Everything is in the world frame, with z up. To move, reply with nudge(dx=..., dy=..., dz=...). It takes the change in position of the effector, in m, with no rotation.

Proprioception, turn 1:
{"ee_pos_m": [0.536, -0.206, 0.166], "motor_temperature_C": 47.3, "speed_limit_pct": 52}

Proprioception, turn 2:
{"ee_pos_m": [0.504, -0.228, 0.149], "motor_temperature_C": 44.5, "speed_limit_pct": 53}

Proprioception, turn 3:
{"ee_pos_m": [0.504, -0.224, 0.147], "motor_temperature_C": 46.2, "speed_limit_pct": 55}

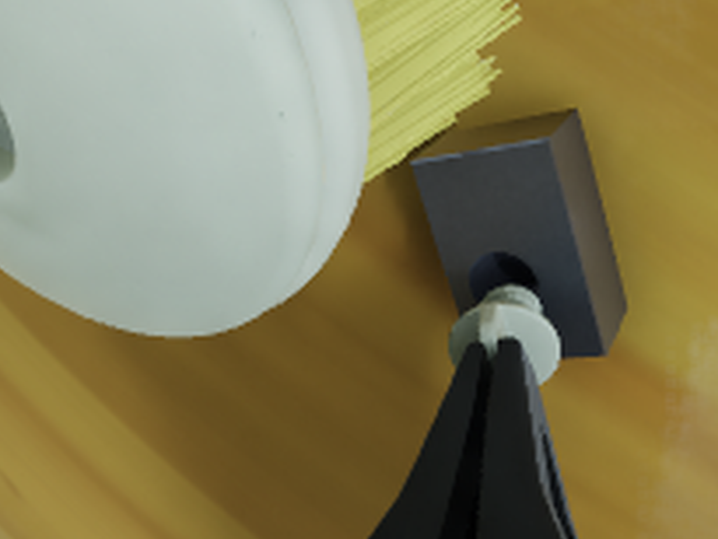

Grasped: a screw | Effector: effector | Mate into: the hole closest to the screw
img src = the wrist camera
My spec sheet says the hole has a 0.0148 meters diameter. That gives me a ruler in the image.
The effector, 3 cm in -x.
nudge(dx=-0.030, dy=0.000, dz=0.000)
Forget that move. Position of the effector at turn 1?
[0.536, -0.206, 0.166]
